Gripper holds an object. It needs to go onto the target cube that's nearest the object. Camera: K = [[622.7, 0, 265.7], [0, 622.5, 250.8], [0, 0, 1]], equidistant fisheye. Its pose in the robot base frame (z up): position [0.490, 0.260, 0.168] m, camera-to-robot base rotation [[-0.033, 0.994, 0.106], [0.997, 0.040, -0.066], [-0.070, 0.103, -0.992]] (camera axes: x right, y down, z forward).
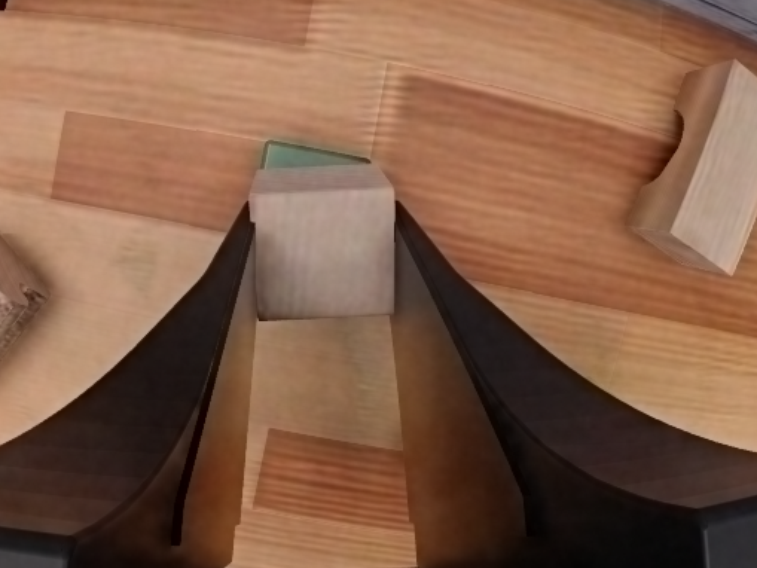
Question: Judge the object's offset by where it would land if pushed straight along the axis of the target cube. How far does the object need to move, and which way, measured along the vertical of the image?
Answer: 4.4 mm toward the top
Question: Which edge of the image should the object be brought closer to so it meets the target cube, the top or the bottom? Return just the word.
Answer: top
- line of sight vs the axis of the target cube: 2°
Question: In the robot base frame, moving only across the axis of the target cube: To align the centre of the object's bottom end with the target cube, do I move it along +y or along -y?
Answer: -y
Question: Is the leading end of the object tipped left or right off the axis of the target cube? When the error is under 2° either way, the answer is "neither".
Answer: neither
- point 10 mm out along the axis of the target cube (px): (308, 205)
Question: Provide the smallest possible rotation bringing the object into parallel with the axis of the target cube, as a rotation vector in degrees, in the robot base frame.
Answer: [2, -12, 0]
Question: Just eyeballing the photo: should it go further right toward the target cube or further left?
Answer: It should go further left.
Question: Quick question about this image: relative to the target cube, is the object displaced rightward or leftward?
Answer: It's displaced rightward.
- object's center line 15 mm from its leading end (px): (321, 239)
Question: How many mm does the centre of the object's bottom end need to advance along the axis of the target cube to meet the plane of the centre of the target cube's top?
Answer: Can't tell exactly from nearly end-on: probably 0 to 6 mm. A look from the side would settle it.
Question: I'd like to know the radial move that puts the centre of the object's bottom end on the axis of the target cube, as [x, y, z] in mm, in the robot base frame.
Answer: [-4.3, -2.8, 0.0]
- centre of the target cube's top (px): (308, 204)
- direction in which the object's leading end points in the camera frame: [0.04, -0.31, 0.95]
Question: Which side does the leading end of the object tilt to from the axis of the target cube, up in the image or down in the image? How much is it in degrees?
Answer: 12° up
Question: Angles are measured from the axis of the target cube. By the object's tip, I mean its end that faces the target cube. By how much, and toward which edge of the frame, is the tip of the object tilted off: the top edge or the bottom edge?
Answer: 12° toward the top edge
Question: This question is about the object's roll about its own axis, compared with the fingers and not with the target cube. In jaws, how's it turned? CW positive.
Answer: -2°
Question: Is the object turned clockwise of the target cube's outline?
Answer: No.
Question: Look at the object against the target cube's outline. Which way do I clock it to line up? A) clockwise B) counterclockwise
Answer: A
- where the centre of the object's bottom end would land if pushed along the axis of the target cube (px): (318, 221)
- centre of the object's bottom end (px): (319, 222)
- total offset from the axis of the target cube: 5.1 mm
